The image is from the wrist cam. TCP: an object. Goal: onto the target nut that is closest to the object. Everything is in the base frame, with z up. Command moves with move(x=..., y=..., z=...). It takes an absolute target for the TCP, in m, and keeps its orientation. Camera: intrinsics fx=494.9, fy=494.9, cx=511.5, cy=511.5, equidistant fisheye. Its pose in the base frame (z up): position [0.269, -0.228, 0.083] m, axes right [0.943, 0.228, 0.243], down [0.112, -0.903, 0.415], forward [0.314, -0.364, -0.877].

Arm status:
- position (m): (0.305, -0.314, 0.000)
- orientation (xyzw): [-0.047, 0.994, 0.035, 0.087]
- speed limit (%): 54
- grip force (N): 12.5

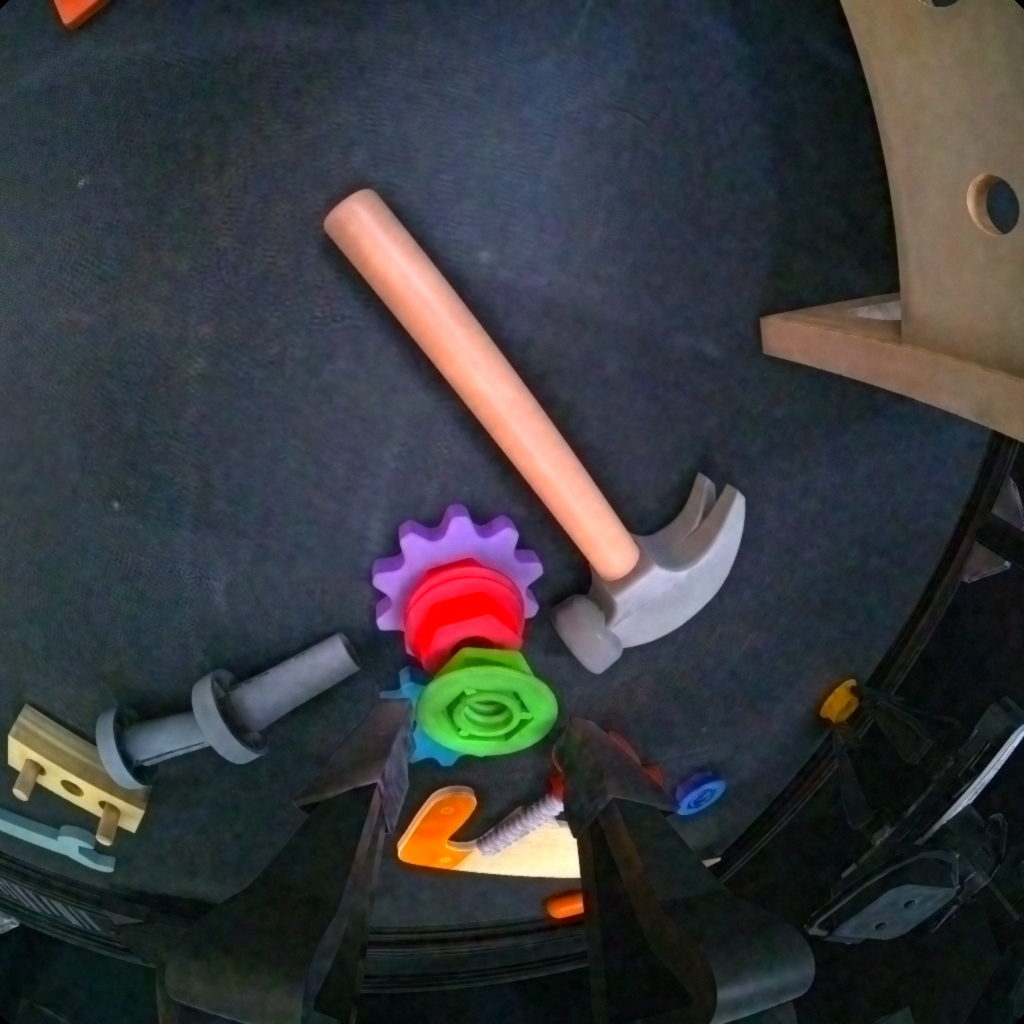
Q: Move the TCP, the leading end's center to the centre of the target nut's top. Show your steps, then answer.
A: Now at (0.305, -0.314, 0.000)
Move by (-0.003, 0.004, -0.006)
x: 0.305 - 0.003 = 0.302
y: -0.314 + 0.004 = -0.310
z: 0.000 - 0.006 = -0.006
So: move(x=0.302, y=-0.310, z=-0.006)
